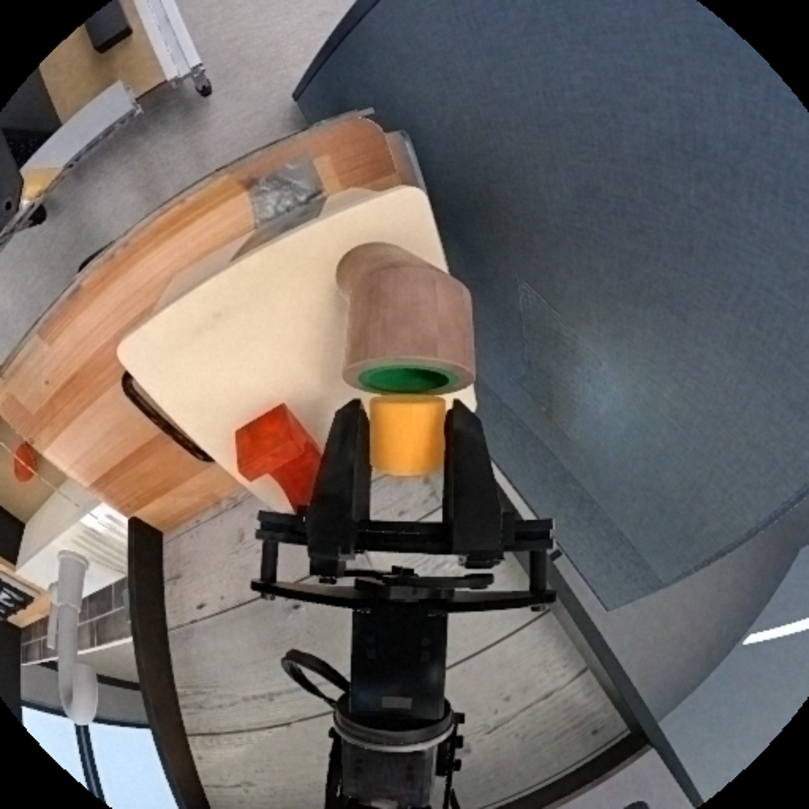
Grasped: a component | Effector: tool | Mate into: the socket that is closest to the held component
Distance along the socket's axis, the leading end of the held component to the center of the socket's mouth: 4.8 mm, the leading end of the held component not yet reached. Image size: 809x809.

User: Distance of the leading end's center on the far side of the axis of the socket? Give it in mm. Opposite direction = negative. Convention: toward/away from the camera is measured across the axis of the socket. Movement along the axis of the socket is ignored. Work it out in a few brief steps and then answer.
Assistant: Leading end at (407, 397), socket at (408, 381)
Gap along the axis ≈ 4.8 mm
Pushed straight in, it lands at (407, 384)
Its miss has a component of 3.8 px further from the camera
Scale that way ≈ 0.8 px/mm
Offset = 3.8 / 0.8 = 4.7 mm
Answer: 4.7
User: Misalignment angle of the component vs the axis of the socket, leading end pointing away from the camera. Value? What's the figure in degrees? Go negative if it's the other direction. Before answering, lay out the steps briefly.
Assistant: If it were straight, the component would be seen about 76° from end-on
It's seen about 97° from end-on
Its rear end leans 97 - 76 = 21° further from the camera, so its leading end points nearer to the camera
Answer: -21
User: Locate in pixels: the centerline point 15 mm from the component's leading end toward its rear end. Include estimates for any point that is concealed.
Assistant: (407, 438)
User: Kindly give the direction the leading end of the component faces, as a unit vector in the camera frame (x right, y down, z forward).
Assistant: [0.00, -0.99, -0.14]
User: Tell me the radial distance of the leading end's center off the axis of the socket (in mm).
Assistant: 4.8
